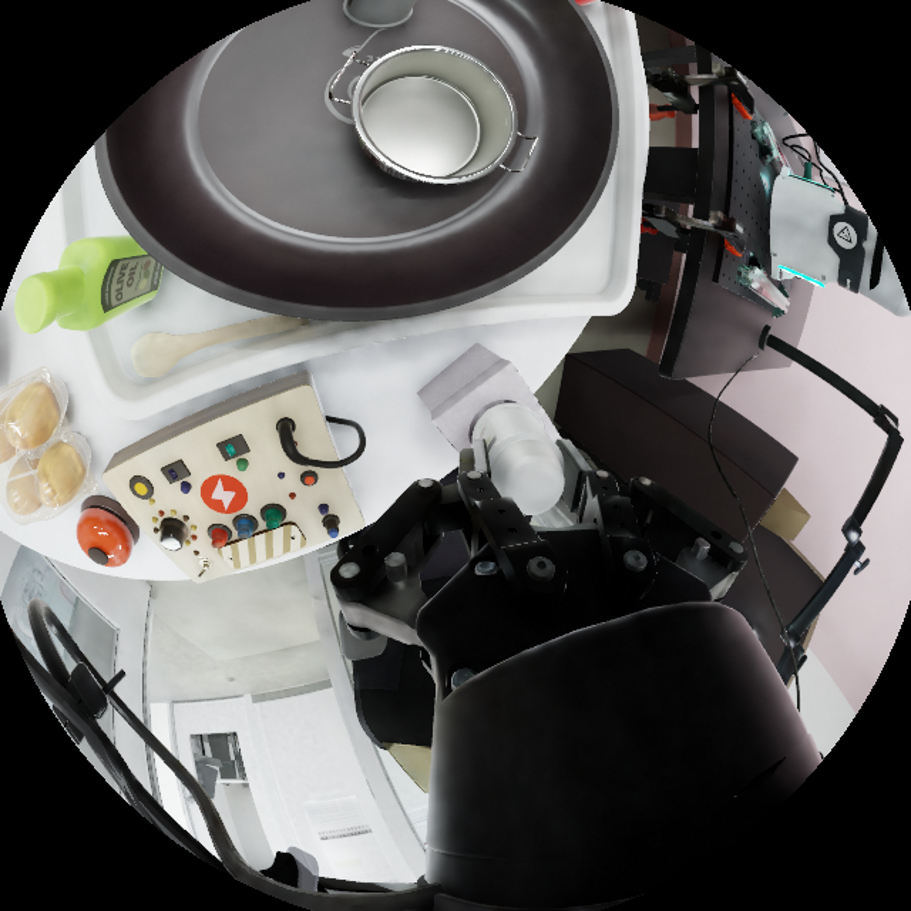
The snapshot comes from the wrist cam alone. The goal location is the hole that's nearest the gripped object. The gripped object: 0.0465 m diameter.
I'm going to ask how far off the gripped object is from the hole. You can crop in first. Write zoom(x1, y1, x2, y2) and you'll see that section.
zoom(410, 340, 610, 540)
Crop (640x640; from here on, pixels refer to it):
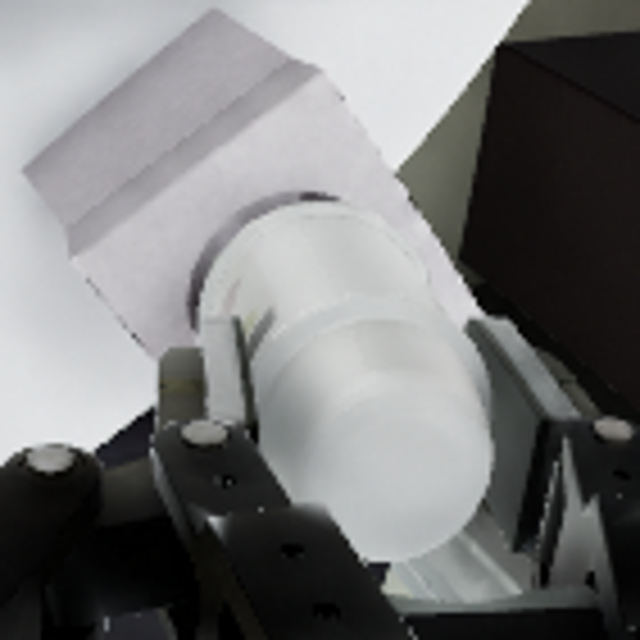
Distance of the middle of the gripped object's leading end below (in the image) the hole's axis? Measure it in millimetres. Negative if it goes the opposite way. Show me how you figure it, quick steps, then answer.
Leading end at [317, 319], hole at [296, 299]
Gap along the axis ≈ 26.0 mm
Pushed straight in, it lands at [285, 280]
Its miss has a component of 18.7 px toward the top of the picture
Scale that way ≈ 4.42 px/mm
Offset = 18.7 / 4.42 = 4.2 mm
Answer: -4.2
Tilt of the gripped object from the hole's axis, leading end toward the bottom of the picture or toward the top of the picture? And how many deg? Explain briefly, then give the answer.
Leading end at [317, 319]
50 mm back along its center line: [368, 419]
If it were straight, that would be at [403, 427]
The difference has a component of 9.5 px toward the top of the picture
At about 6.13 px/mm, that's 9.5 / 6.13 = 1.5 mm
Its rear end leans asin(1.5 / 50) = 2° that way, so its leading end points toward the bottom of the picture
Answer: 2° down
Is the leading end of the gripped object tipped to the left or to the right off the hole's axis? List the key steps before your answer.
Leading end at [317, 319]
50 mm back along its center line: [368, 419]
If it were straight, that would be at [403, 427]
The difference has a component of 35.3 px to the left
At about 6.24 px/mm, that's 35.3 / 6.24 = 5.7 mm
Its rear end leans asin(5.7 / 50) = 7° that way, so its leading end points to the right
Answer: right
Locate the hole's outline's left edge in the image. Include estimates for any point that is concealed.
[187, 302]
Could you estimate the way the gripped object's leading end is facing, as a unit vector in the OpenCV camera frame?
[0.00, -0.34, 0.94]
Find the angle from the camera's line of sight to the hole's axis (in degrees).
23
